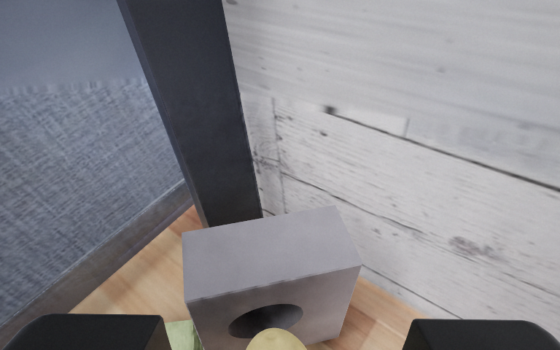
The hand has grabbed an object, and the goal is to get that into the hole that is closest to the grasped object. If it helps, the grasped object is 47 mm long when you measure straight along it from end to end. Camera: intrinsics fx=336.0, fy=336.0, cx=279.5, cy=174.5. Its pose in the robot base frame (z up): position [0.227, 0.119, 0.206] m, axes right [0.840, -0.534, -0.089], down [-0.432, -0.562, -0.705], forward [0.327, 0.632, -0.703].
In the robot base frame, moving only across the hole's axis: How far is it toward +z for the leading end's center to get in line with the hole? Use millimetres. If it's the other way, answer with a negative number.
4.0
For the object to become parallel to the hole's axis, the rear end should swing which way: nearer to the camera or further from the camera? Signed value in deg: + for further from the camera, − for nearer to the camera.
3
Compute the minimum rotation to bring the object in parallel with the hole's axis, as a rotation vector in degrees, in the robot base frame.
[3, -1, -1]
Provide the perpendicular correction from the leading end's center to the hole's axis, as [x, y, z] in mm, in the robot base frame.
[0.1, 0.0, 4.0]
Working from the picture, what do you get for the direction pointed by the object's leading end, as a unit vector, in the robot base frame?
[0.31, 0.95, -0.05]
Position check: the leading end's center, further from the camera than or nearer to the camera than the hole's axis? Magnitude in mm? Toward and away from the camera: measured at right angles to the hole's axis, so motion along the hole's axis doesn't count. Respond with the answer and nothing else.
Further, 4.0 mm
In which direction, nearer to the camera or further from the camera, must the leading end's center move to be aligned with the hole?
Nearer
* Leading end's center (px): (268, 330)
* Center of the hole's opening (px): (266, 322)
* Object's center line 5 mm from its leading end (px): (270, 341)
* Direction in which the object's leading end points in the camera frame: [-0.24, -0.63, 0.74]
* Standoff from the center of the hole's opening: 2.5 mm
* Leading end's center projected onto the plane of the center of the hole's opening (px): (266, 325)
